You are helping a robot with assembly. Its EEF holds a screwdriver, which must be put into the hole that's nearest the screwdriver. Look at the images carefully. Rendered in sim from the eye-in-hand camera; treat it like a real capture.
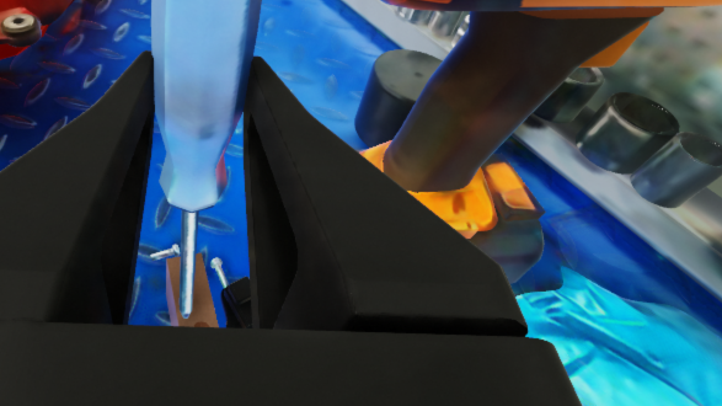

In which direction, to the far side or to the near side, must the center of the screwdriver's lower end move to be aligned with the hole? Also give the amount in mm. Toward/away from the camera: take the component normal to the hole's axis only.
near side, 4.0 mm
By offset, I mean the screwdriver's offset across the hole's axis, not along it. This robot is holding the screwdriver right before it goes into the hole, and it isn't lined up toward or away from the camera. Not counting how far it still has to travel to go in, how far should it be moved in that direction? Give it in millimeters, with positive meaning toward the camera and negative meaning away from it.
+4.0 mm
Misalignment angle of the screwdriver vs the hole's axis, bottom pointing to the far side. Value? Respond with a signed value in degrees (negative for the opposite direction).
0
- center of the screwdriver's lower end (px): (185, 316)
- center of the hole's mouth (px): (202, 328)
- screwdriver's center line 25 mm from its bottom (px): (187, 292)
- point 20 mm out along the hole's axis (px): (205, 309)
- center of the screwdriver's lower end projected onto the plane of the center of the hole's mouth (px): (185, 316)
